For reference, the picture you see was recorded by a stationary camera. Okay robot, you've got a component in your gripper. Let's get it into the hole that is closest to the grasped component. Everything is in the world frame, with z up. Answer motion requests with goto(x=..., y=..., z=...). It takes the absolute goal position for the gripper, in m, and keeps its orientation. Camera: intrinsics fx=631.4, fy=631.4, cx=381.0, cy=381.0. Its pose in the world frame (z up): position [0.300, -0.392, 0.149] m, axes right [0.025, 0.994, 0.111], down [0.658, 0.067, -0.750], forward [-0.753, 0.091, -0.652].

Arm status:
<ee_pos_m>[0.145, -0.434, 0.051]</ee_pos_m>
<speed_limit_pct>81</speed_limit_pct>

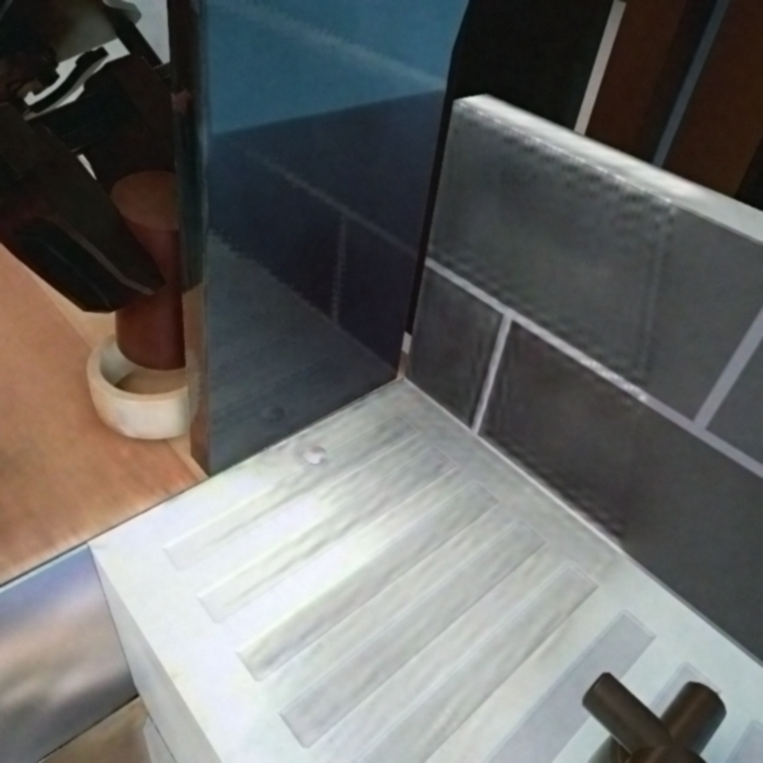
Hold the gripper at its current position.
goto(x=0.145, y=-0.434, z=0.051)
